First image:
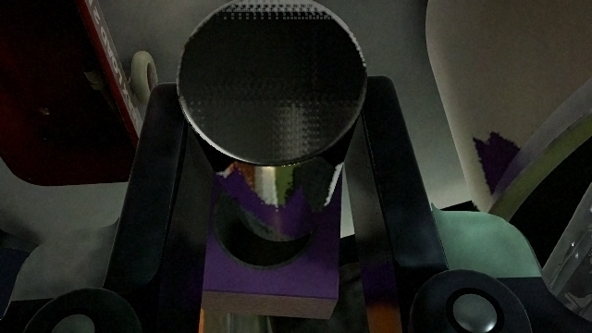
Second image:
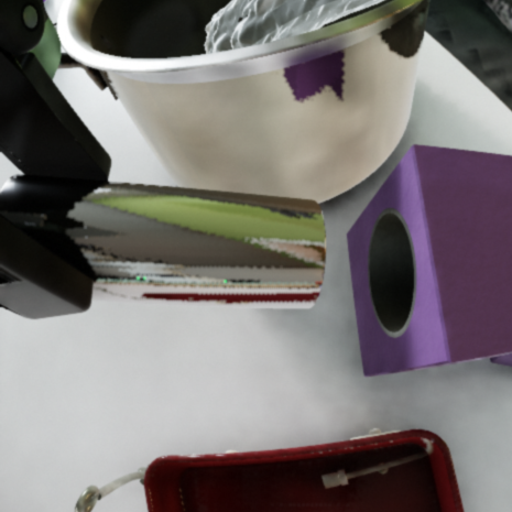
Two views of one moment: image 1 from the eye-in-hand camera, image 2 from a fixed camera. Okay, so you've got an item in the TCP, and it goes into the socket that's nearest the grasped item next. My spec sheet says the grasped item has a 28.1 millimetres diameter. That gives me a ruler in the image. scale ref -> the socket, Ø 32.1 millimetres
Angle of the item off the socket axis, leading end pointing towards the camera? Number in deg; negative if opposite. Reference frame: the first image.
-7
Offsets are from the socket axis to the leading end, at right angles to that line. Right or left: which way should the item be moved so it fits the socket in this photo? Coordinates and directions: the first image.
left
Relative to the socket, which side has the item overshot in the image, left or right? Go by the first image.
Right
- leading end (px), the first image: (281, 193)
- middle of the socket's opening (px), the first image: (265, 217)
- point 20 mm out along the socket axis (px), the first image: (260, 197)
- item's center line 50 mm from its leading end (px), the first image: (276, 137)
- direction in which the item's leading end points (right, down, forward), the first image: [-0.01, 0.27, 0.96]
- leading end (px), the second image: (309, 254)
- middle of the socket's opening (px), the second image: (388, 272)
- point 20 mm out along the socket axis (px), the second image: (315, 275)
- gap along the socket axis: 20.9 mm
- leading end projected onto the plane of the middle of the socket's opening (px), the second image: (384, 253)
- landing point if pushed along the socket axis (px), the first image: (283, 214)
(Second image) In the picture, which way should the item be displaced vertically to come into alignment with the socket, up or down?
Down
